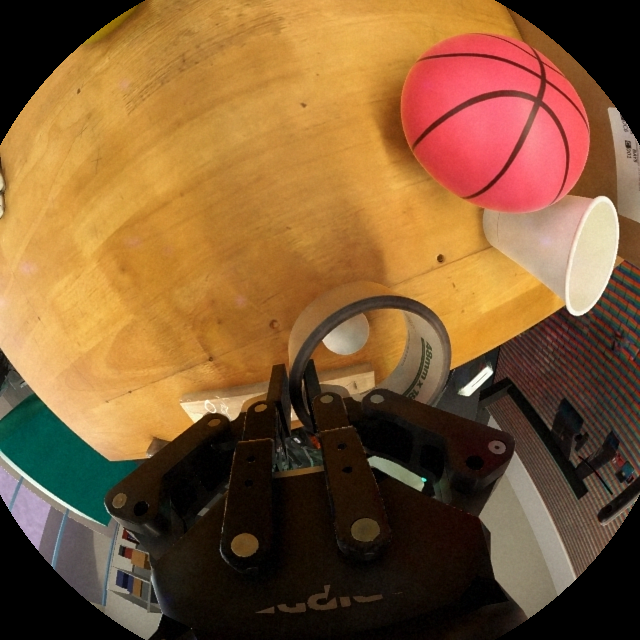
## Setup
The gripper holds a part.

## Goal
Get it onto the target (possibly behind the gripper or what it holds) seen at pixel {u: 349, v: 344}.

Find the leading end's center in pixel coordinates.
[355, 347]
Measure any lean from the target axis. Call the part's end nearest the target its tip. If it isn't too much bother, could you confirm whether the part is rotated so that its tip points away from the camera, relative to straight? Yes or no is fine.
Yes
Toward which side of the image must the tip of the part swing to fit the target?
Right
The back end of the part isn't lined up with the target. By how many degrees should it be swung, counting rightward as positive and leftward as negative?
-7°
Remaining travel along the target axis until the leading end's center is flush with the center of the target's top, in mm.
13.9 mm
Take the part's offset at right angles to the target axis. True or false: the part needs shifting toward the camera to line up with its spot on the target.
False
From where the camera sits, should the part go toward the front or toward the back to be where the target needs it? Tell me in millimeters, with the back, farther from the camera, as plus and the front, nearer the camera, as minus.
+6.6 mm
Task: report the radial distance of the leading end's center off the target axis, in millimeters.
7.5 mm
